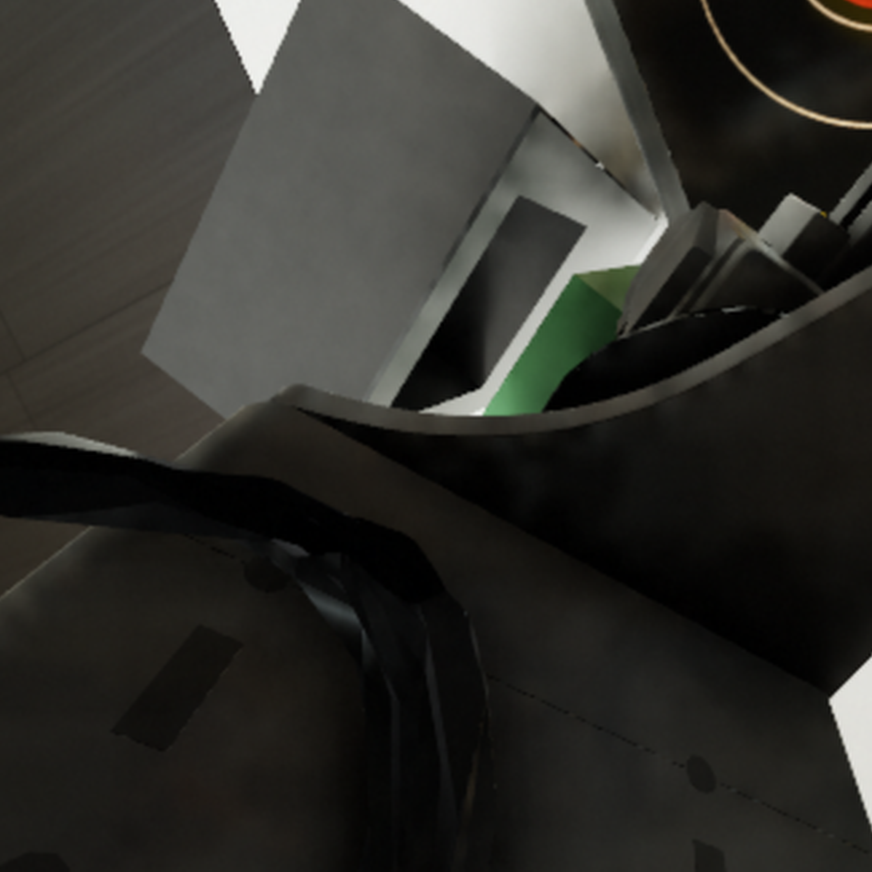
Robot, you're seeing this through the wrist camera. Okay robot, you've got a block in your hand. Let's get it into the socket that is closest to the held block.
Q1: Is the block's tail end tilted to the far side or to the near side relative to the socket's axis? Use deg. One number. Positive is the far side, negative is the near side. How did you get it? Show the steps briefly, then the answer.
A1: If it were straight, the block would be seen about 80° from end-on
It's seen about 79° from end-on
Its tail end leans 80 - 79 = 1° to the near side, so its leading end points to the far side
Answer: -1
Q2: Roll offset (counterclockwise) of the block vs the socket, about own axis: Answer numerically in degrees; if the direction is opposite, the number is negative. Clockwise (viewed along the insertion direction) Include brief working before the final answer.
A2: Across its leading end, its midline runs from [496, 440] to [614, 266]
Matched to the socket, that would run from [491, 443] to [618, 266]
So it's rolled about 7° counterclockwise
Answer: 7
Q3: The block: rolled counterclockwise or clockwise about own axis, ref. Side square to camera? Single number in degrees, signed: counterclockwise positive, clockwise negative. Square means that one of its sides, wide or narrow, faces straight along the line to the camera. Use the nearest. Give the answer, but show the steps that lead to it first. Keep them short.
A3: Across its leading end, its midline runs from [496, 440] to [614, 266]
Square to the camera, that would run from [481, 447] to [621, 271]
So it's rolled about 22° counterclockwise
Answer: 22
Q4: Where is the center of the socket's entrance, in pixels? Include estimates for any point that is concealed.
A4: [495, 314]
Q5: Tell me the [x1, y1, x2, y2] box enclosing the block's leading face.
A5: [440, 262, 643, 477]
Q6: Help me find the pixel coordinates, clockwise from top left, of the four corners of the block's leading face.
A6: [573, 272], [643, 262], [538, 413], [440, 477]
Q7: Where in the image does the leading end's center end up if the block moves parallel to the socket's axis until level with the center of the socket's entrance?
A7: [488, 312]
